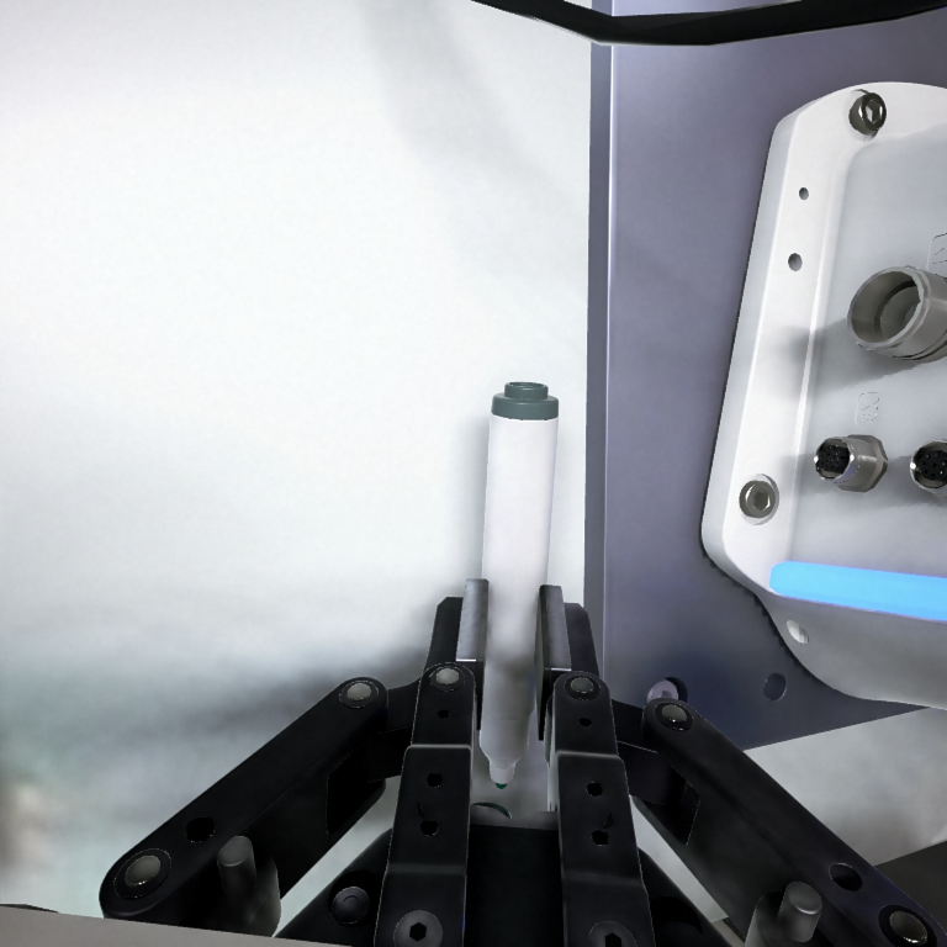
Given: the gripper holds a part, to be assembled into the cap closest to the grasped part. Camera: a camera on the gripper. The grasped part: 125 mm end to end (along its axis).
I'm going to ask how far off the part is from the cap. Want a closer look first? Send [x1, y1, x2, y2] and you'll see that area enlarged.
[380, 680, 580, 880]
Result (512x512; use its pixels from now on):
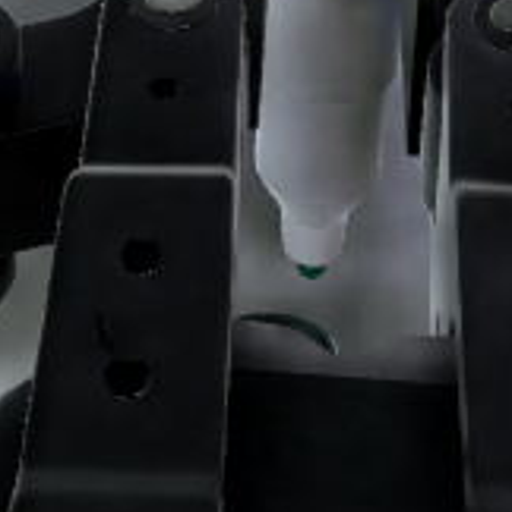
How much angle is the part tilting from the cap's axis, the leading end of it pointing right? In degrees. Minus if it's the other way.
-4
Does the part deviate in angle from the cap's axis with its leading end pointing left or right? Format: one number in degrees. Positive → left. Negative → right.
4
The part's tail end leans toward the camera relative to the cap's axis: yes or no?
yes
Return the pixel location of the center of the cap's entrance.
(268, 351)
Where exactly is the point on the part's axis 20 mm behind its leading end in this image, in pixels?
(319, 134)
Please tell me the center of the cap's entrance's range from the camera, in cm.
23.2 cm
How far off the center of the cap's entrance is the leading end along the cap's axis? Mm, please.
9.9 mm
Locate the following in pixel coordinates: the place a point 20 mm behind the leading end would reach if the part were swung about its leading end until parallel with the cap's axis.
(307, 116)
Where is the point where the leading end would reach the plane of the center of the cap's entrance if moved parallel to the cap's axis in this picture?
(312, 352)
